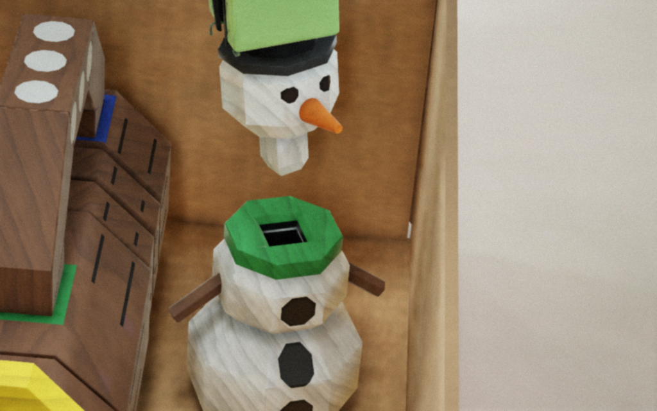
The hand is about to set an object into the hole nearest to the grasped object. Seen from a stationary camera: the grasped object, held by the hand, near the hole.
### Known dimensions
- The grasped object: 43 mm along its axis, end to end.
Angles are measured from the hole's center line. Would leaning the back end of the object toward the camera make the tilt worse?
No
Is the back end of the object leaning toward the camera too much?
No
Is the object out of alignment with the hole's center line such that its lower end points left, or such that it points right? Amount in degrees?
Right, 7°
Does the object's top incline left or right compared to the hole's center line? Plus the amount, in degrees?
Left, 7°
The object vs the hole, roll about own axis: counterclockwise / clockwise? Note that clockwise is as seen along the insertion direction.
Counterclockwise
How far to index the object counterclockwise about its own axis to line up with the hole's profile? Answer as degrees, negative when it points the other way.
-16
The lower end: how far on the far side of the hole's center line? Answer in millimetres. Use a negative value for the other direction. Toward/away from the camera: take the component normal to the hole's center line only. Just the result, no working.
2.8
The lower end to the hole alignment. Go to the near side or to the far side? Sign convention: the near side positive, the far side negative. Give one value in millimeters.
2.8
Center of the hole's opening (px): (283, 229)
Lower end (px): (285, 168)
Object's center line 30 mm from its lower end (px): (277, 46)
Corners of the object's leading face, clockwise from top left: (264, 167), (289, 158), (305, 169), (280, 178)
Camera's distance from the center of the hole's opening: 46.7 cm
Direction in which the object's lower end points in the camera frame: [0.04, 0.87, 0.50]
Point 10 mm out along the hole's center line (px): (286, 193)
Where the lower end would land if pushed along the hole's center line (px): (281, 221)
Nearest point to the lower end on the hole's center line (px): (288, 175)
